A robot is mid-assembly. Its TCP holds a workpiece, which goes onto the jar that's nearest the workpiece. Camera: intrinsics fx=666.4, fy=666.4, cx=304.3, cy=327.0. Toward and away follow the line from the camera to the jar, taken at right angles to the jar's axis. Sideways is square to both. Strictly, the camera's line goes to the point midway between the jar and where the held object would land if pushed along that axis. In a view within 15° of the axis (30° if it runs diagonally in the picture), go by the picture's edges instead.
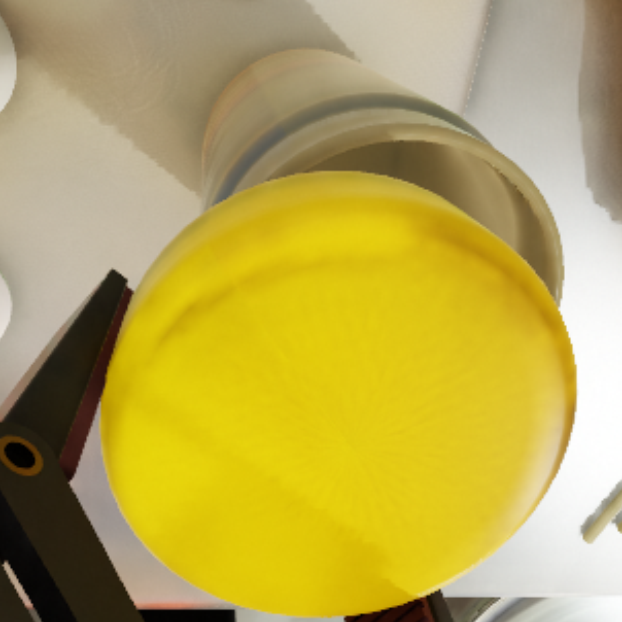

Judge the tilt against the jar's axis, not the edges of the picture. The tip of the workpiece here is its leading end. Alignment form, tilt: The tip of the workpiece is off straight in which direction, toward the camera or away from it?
The tip is off straight by 3° away from the camera.
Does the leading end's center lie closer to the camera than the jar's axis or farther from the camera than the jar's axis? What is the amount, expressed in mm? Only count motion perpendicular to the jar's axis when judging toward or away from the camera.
Farther, 1.4 mm
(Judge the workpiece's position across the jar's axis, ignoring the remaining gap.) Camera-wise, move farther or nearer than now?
Nearer
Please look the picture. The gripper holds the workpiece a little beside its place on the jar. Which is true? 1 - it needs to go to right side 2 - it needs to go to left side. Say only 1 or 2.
1
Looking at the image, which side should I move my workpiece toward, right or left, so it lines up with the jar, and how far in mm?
Right, 19.6 mm
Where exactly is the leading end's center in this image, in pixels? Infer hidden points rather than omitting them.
x=327, y=377
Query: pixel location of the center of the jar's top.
x=391, y=310
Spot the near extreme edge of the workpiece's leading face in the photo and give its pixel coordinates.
x=240, y=190
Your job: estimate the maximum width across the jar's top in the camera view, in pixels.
364 px
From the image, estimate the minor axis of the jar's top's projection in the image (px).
315 px
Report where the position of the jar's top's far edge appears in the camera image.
x=442, y=440
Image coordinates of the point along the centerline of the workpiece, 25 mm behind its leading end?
x=348, y=439
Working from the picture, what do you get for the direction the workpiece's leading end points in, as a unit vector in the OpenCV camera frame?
[-0.12, -0.40, 0.91]
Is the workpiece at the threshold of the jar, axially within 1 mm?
No
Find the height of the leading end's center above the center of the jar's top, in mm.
14.1 mm
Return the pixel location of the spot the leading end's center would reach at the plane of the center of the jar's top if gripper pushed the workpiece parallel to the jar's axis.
x=318, y=347
